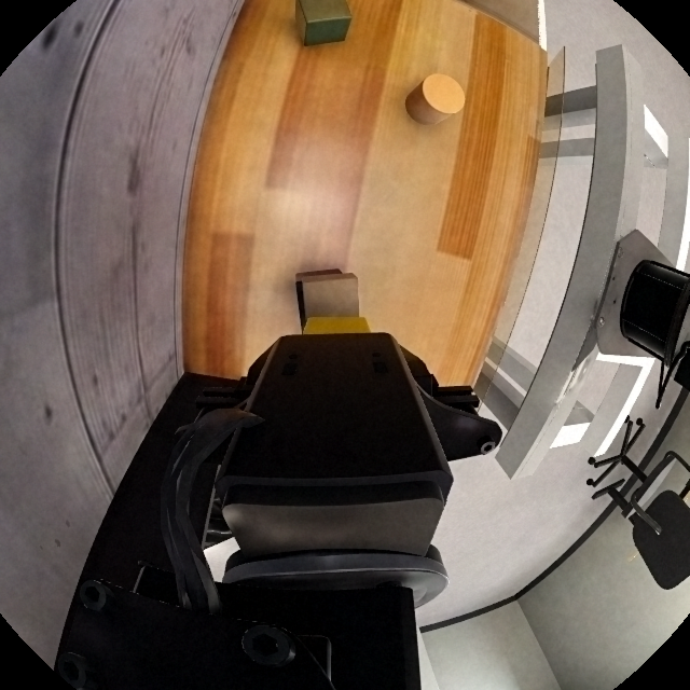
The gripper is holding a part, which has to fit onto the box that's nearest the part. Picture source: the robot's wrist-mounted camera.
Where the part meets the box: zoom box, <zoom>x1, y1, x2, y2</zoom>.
<zoom>240, 230, 440, 430</zoom>
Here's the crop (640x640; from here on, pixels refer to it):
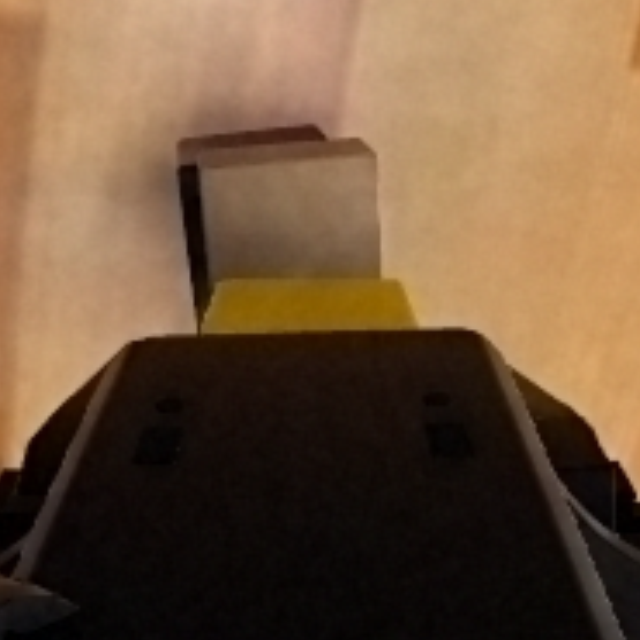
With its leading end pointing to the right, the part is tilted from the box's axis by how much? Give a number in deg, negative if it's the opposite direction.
5
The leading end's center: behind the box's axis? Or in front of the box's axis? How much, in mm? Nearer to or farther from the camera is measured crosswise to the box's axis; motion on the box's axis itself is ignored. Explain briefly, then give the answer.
Leading end at x=310, y=371, box at x=299, y=334
Gap along the axis ≈ 14.8 mm
Pushed straight on, it lands at x=298, y=335
Its miss has a component of 0.3 px away from the viewer
Scale that way ≈ 5.53 px/mm
Offset = 0.3 / 5.53 = 0.1 mm
So: behind, 0.1 mm
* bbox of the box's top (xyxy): [196, 152, 388, 496]
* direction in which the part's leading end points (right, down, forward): [-0.03, -0.31, 0.95]
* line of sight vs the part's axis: 18°
